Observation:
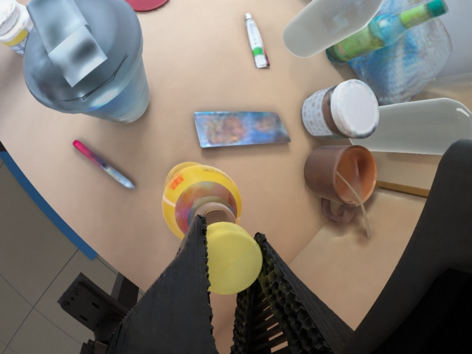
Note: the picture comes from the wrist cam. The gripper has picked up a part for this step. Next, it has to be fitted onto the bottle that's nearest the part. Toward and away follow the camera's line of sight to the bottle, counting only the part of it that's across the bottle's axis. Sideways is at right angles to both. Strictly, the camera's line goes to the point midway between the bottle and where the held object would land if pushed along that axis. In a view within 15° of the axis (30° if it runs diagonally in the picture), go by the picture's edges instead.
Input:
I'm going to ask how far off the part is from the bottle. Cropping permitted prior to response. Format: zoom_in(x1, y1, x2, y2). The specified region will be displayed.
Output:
zoom_in(150, 200, 260, 310)
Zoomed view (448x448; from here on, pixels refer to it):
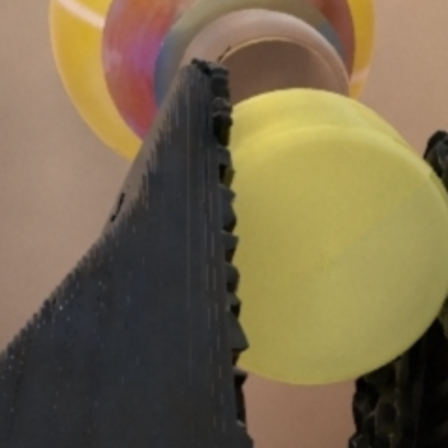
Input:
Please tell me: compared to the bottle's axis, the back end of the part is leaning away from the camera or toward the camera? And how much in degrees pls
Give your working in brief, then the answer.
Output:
If it were straight, the part would be seen about 27° from end-on
It's seen about 22° from end-on
Its back end leans 27 - 22 = 5° toward the camera, so its leading end points away from the camera
Final answer: Toward, 5 degrees
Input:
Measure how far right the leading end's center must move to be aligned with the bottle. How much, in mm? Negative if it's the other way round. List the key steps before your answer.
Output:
Leading end at (295, 212), bottle at (270, 109)
Gap along the axis ≈ 34.9 mm
Pushed straight on, it lands at (243, 122)
Its miss has a component of 30.1 px left
Scale that way ≈ 6.57 px/mm
Offset = 30.1 / 6.57 = 4.6 mm
Final answer: 4.6
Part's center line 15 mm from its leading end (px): (322, 258)
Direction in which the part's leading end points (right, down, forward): [-0.24, -0.02, 0.97]
